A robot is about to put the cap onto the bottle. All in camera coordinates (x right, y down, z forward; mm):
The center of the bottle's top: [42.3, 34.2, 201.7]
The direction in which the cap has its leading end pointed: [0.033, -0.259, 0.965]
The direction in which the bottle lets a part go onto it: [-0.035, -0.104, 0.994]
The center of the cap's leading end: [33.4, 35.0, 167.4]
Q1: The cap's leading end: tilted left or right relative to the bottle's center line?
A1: Right
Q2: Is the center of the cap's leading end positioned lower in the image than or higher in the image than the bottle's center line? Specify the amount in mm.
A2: Higher, 2.8 mm
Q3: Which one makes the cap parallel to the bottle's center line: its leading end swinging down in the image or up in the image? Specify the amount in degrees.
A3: Down, 9°
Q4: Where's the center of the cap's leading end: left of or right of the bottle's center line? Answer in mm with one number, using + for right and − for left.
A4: -10.2
